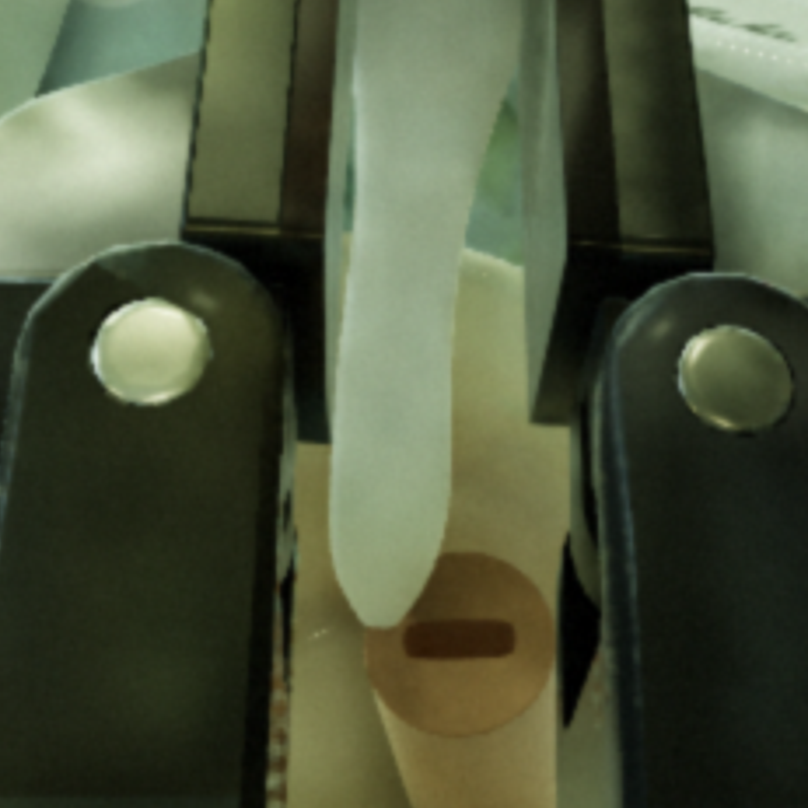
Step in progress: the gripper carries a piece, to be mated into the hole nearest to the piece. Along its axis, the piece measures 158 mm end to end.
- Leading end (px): (380,622)
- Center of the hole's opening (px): (459,639)
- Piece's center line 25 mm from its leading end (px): (386,529)
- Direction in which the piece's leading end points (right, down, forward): [-0.06, 0.61, 0.79]
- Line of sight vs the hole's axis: 23°
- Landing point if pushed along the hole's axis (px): (384,636)
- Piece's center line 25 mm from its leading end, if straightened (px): (352,530)
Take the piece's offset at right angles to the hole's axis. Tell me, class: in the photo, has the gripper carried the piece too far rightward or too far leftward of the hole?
It has carried it too far leftward.
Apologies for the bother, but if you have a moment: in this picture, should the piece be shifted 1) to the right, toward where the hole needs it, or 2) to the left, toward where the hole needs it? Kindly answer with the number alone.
1
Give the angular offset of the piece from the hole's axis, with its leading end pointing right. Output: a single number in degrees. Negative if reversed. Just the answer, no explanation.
-8
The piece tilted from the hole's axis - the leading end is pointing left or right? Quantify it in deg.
8° left
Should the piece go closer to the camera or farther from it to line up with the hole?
Closer
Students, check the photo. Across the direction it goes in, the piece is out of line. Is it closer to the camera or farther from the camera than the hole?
Farther
